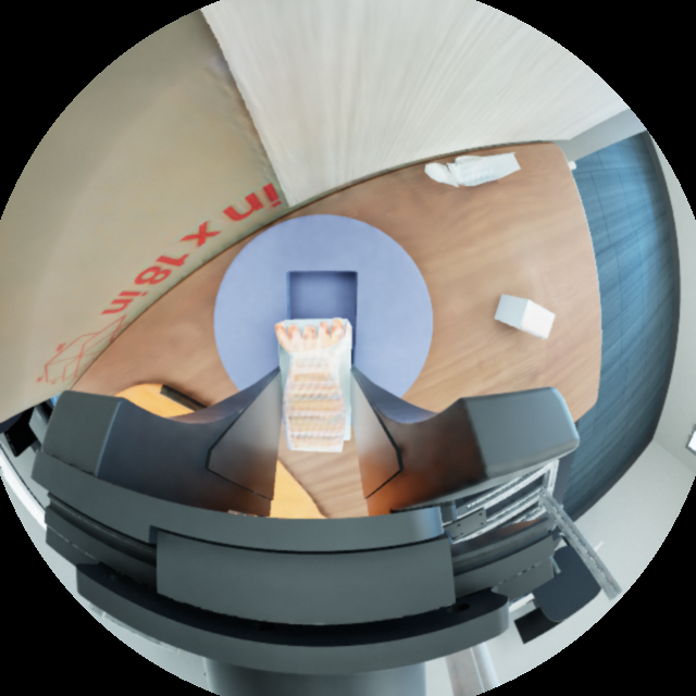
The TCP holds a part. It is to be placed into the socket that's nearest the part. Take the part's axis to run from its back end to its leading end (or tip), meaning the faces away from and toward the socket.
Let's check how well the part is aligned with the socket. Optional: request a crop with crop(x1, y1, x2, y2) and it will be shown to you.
crop(180, 220, 460, 500)
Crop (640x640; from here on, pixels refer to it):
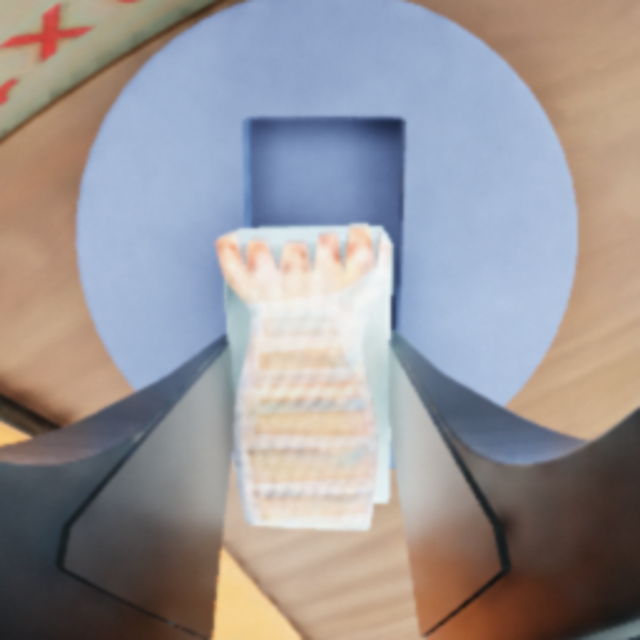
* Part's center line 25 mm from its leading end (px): (310, 392)

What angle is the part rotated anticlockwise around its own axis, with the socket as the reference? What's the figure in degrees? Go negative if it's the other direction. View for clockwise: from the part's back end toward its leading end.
0.6
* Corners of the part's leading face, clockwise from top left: (237, 227), (383, 225), (382, 461), (254, 463)
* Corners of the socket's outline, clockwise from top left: (242, 117), (405, 117), (398, 382), (253, 382)
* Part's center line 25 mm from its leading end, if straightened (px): (308, 397)

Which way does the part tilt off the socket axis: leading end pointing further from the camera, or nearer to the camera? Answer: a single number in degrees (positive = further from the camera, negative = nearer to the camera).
2.7

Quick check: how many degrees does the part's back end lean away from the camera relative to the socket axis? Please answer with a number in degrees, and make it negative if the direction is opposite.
-2.7
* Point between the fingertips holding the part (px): (306, 343)

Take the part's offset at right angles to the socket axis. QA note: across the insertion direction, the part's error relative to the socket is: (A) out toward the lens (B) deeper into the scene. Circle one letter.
B

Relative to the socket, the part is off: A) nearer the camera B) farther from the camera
B
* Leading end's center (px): (313, 353)
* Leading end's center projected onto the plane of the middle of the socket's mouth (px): (313, 349)
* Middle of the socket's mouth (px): (323, 256)
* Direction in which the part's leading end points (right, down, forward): [-0.08, -0.25, 0.96]
